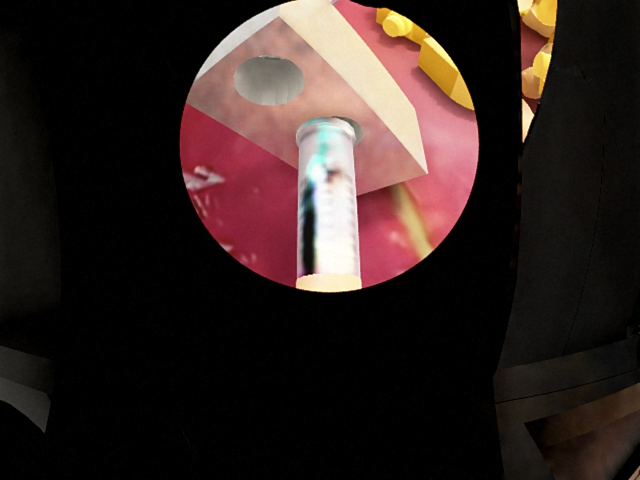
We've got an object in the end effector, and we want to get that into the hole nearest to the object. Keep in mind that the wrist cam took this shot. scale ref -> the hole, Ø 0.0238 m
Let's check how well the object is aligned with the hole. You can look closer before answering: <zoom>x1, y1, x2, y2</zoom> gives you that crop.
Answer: <zoom>230, 30, 520, 320</zoom>
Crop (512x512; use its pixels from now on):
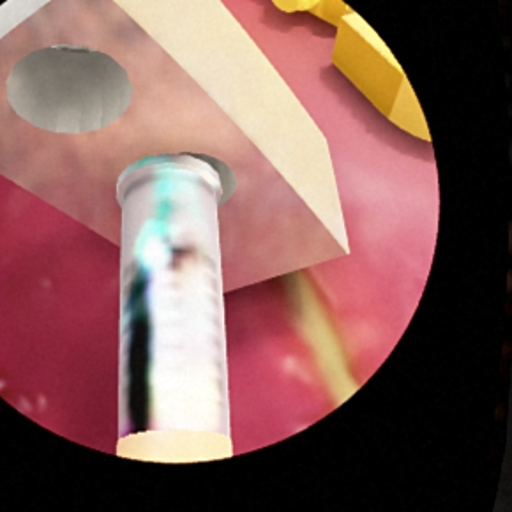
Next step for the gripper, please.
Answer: Move the object 4 mm right and 4 mm to the far side. Then guide it straight in.
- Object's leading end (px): (168, 183)
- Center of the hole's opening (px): (184, 185)
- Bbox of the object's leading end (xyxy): [116, 150, 220, 213]
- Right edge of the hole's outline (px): (237, 184)
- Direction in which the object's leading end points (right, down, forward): [-0.01, -0.94, 0.33]
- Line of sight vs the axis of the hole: 53°
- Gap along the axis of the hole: 2 mm
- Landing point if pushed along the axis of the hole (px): (168, 175)
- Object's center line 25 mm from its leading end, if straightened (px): (171, 281)
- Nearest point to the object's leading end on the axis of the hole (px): (185, 193)
